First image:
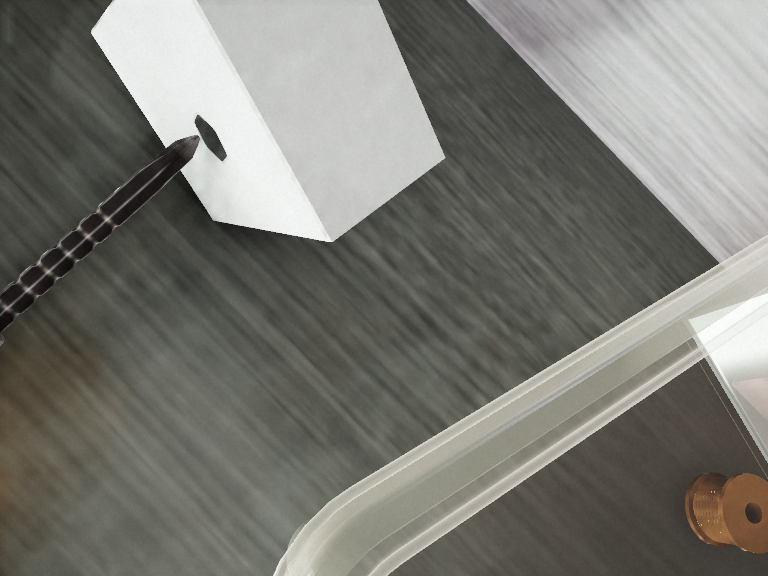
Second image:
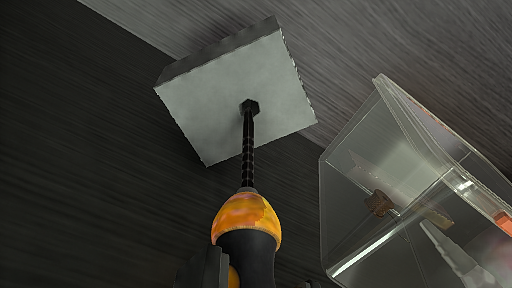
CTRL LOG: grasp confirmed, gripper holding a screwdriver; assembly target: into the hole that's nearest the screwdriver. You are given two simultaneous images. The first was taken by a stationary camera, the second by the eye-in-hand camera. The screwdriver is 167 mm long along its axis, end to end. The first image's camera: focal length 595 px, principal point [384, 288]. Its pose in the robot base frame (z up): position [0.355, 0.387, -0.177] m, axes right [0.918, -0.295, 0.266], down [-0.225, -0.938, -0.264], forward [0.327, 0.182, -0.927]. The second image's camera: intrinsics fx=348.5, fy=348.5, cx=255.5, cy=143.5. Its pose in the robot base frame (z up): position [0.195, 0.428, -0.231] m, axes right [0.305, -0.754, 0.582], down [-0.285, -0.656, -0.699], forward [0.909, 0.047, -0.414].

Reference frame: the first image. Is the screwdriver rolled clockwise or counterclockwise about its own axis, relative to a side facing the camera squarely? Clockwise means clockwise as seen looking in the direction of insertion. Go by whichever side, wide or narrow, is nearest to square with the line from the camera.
Clockwise

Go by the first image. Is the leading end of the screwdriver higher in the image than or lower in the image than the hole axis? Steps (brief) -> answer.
Leading end at [198, 136], hole at [210, 138]
Gap along the axis ≈ 2.1 mm
Pushed straight in, it lands at [206, 131]
Its miss has a component of 8.0 px toward the top of the picture
Scale that way ≈ 4.92 px/mm
Offset = 8.0 / 4.92 = 1.6 mm
=> Higher

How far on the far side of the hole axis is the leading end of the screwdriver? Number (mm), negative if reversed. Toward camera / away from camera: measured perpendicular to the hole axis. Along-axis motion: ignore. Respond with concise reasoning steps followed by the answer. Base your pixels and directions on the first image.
The first image: leading end at [198, 136], hole at [210, 138]
The second image: leading end at [248, 107], hole at [249, 108]
Let g be the gap along the axis, d the offset away from the first image's camera, and s the offset downward in the first image
s ≈ -1.6 mm
In the first image it looks 1.9 mm out along the axis: 0.96 g + 0.29 d = 1.9
In the second image it looks -0.4 mm across the axis (right is positive): -0.87 d + 0.49 s = -0.4
Solving: g = 2.1 mm, d = -0.4 mm
=> -0.4

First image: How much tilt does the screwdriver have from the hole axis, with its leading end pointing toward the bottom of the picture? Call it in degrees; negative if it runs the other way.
-10

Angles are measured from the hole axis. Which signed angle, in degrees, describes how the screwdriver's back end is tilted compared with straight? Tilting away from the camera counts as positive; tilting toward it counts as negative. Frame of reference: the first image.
+8°

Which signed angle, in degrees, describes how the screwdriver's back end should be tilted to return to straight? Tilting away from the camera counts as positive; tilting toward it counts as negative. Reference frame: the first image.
-8°
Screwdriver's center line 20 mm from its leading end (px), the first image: [127, 199]
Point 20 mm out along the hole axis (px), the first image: [129, 186]
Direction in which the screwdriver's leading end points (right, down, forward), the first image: [0.68, -0.71, 0.19]
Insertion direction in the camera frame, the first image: [0.72, -0.59, 0.37]
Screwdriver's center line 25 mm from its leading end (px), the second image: [248, 140]
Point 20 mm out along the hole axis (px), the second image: [250, 126]
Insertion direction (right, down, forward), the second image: [-0.03, -0.53, 0.85]
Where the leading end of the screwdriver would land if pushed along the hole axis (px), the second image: [248, 106]

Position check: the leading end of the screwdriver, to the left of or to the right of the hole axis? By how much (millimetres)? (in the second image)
0.4 mm left

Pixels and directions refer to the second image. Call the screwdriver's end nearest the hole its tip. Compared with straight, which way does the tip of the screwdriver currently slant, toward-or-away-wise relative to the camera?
Toward the camera

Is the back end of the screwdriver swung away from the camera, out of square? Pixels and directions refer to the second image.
Yes
